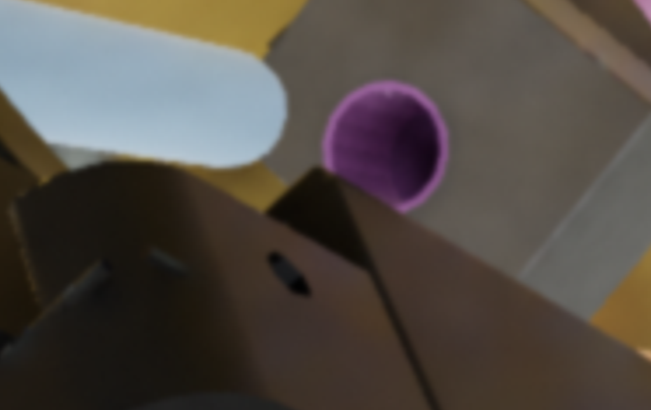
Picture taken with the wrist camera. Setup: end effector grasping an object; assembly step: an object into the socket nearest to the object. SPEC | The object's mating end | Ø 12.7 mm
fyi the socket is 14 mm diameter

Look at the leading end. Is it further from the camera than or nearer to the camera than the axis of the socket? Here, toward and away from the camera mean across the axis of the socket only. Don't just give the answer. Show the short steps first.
Leading end at (242, 111), socket at (384, 148)
Gap along the axis ≈ 34.0 mm
Pushed straight in, it lands at (366, 142)
Its miss has a component of 19.1 px further from the camera
Scale that way ≈ 7.73 px/mm
Offset = 19.1 / 7.73 = 2.5 mm
Final answer: further
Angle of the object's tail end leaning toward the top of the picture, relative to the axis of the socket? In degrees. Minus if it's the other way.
-2
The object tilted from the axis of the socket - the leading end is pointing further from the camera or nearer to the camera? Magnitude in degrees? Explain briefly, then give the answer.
If it were straight, the object would be seen about 27° from end-on
It's seen about 30° from end-on
Its tail end leans 30 - 27 = 3° further from the camera, so its leading end points nearer to the camera
Final answer: 3° nearer
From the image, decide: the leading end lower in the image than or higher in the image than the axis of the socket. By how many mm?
0.1 mm higher
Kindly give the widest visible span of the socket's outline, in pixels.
119
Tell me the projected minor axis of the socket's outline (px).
109
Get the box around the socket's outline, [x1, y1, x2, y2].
[330, 89, 440, 207]
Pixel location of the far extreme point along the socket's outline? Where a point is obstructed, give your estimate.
(331, 134)
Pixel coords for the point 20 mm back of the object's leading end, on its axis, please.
(144, 92)
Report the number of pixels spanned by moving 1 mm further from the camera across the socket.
7.8
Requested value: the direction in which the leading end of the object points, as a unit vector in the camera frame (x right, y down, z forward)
[0.56, 0.14, 0.82]
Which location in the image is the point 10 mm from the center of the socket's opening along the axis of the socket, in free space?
(351, 139)
